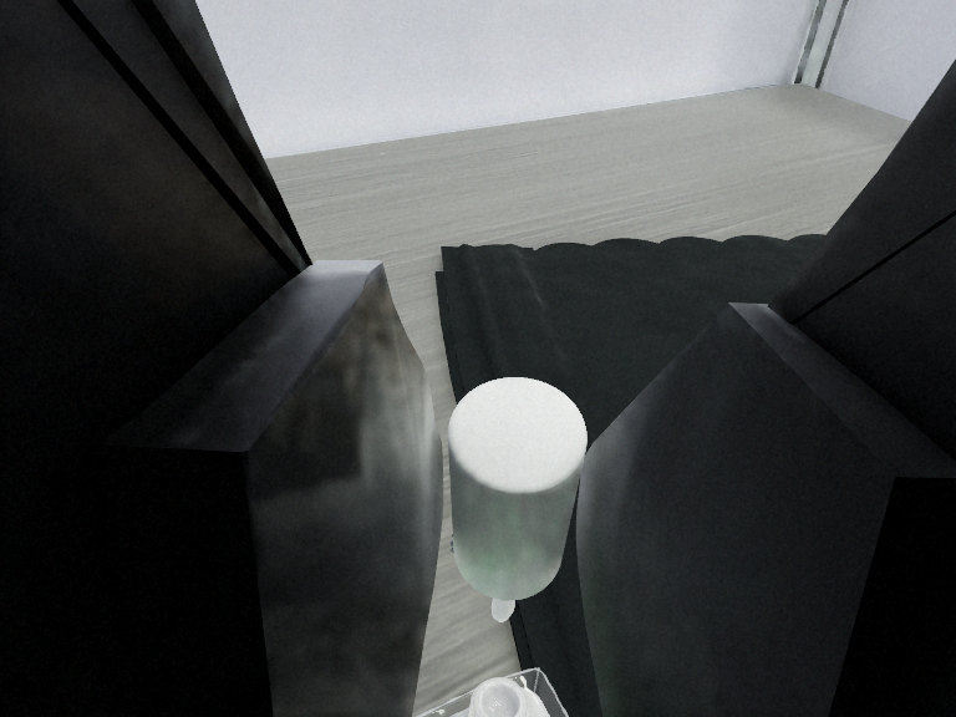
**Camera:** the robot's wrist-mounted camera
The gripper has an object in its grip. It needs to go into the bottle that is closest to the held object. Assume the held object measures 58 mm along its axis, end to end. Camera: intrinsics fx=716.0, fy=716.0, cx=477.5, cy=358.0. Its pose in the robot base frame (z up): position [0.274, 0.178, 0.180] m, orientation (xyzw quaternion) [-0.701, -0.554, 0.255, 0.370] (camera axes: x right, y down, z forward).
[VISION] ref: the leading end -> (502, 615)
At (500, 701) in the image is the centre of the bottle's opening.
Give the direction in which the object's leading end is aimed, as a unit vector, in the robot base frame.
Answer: [-0.21, 0.11, -0.97]
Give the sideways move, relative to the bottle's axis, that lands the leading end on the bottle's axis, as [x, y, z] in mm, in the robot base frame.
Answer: [2.3, 0.9, 0.0]
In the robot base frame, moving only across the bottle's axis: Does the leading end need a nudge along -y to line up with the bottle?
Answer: no
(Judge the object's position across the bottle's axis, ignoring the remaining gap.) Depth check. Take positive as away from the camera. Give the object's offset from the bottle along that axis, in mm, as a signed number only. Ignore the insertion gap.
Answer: +1.7
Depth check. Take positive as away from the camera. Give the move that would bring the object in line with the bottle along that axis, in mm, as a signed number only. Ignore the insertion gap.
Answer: -1.7
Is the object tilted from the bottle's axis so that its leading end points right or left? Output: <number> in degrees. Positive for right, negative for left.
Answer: 0.7
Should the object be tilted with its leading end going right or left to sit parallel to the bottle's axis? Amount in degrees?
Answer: left, 0.7 deg
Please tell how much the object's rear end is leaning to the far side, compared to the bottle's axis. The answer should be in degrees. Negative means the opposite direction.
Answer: -13.6
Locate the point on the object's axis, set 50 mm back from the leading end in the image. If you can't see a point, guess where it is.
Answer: (514, 464)
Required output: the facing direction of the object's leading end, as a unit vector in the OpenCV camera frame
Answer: [0.00, 0.64, 0.77]
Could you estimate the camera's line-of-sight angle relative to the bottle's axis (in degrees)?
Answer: 28.1 deg
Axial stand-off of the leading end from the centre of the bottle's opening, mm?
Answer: 25.2 mm
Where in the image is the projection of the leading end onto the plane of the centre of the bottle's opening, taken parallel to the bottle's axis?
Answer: (493, 691)
